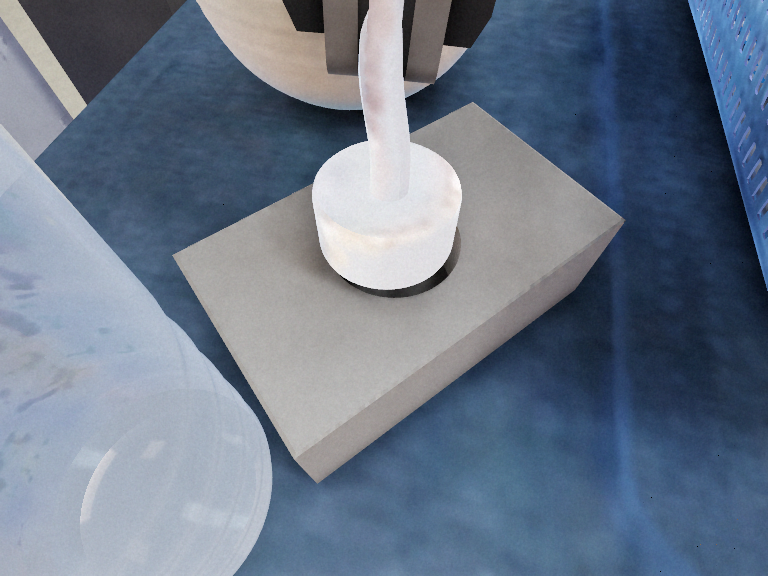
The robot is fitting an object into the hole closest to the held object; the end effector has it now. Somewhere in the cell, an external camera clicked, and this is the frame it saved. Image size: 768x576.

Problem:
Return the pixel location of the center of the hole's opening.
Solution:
(393, 239)
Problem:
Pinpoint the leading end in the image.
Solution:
(386, 238)
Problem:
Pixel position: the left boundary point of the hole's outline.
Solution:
(326, 238)
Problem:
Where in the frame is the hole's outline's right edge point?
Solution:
(461, 241)
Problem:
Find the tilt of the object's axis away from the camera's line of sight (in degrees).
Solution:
41
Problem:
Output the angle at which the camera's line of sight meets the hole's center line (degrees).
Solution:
37
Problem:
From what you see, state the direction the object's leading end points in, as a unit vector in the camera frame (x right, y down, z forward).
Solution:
[-0.01, 0.57, 0.82]
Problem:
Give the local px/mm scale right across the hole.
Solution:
4.1
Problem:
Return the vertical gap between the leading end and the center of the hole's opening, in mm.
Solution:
2
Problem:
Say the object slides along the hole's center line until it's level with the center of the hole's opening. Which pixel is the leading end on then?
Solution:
(386, 245)
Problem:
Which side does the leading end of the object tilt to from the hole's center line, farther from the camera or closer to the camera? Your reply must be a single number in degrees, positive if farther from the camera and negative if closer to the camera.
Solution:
-4
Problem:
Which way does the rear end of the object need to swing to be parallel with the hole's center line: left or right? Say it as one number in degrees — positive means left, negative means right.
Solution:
0
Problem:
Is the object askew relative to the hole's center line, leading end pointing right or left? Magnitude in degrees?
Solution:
0 degrees
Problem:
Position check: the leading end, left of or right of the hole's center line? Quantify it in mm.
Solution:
2 mm left
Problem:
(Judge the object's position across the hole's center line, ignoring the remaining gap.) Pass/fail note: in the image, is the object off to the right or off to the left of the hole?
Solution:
Off to the left
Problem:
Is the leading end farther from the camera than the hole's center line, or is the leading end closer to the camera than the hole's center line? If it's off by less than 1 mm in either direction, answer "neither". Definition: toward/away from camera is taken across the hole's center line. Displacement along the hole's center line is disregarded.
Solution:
closer
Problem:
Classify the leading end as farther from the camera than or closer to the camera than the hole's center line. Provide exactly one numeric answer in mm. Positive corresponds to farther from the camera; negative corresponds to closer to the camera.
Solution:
-2
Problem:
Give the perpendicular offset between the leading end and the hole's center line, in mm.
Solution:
3
